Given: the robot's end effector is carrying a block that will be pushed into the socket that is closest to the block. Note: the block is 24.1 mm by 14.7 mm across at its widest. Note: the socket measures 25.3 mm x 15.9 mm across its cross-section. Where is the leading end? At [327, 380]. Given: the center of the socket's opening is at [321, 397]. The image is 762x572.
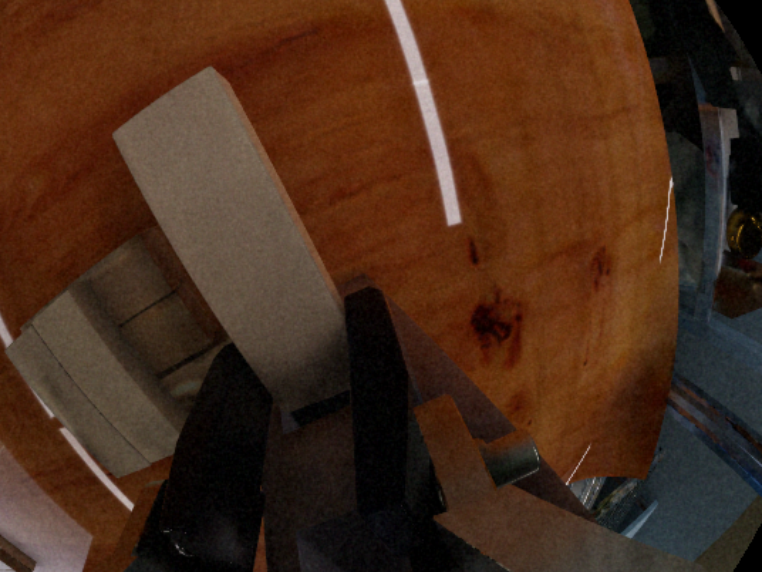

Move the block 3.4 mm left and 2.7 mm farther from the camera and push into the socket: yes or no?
No. Twist the block 8° counterclockwise, as seen from its tail end. Then make that move, and slide it straight in.

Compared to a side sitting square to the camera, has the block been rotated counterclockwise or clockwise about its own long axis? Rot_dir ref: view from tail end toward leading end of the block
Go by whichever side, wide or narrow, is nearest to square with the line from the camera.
Clockwise

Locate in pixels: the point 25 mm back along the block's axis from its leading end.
[279, 301]

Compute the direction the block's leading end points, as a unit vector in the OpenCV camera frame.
[0.43, 0.82, 0.38]

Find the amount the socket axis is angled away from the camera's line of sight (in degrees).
53

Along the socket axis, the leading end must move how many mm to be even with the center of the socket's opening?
5.7 mm

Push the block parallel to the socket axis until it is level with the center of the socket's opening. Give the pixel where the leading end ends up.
[336, 395]

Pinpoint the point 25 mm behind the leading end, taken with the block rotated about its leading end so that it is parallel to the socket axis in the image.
[280, 300]
